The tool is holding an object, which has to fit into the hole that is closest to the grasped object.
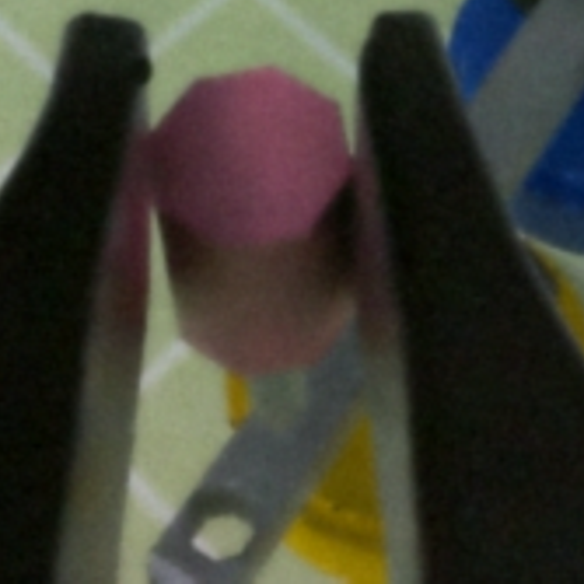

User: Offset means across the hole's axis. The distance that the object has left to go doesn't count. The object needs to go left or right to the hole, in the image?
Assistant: Left
